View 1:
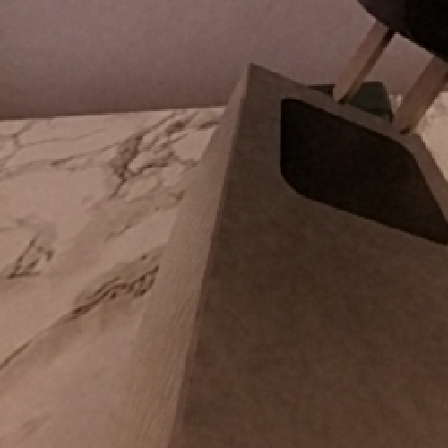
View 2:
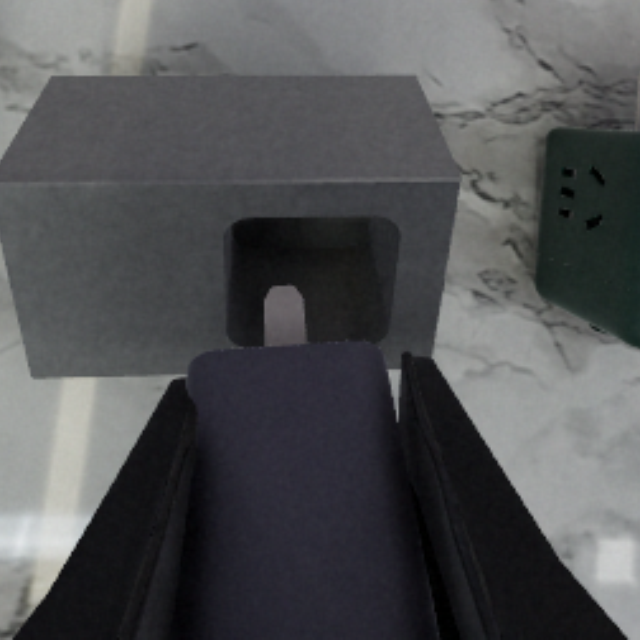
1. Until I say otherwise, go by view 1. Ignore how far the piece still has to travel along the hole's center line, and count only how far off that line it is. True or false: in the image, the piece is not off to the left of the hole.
False

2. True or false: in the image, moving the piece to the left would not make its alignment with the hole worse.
False

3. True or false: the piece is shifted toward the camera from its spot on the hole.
True

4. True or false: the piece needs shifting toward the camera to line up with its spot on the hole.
False

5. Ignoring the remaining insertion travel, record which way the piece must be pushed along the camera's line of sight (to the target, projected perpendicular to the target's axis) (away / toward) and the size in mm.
Away, 7.5 mm

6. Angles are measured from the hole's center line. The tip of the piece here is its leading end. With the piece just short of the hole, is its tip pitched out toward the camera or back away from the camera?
Out toward the camera

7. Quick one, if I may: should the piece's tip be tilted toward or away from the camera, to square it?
Away

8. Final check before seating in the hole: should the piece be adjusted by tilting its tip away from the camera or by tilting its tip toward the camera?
It should be adjusted by tilting its tip 2.2° away from the camera.

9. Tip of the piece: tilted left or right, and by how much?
Left by 3.0°

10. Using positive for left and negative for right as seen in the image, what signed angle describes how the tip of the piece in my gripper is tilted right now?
3.0°

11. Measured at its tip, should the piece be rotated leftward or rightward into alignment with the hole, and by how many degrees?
Rightward, 3.0°
